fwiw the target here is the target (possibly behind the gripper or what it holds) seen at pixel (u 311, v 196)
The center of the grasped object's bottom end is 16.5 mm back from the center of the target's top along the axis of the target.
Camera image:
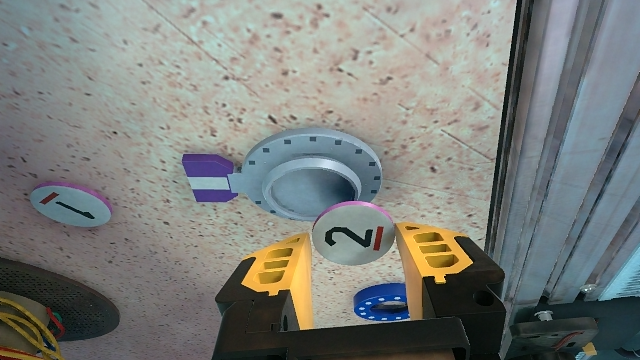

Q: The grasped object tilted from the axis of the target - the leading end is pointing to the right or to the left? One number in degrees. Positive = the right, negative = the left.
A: 0.4
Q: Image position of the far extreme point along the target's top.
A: (314, 222)
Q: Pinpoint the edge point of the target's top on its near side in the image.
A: (308, 165)
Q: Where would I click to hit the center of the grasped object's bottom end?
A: (353, 232)
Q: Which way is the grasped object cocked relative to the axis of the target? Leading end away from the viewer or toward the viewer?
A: Away
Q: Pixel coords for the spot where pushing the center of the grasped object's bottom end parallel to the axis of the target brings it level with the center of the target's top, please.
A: (351, 204)
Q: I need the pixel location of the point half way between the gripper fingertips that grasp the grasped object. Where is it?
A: (353, 235)
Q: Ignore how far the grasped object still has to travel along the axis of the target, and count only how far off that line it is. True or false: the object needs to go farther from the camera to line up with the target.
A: False
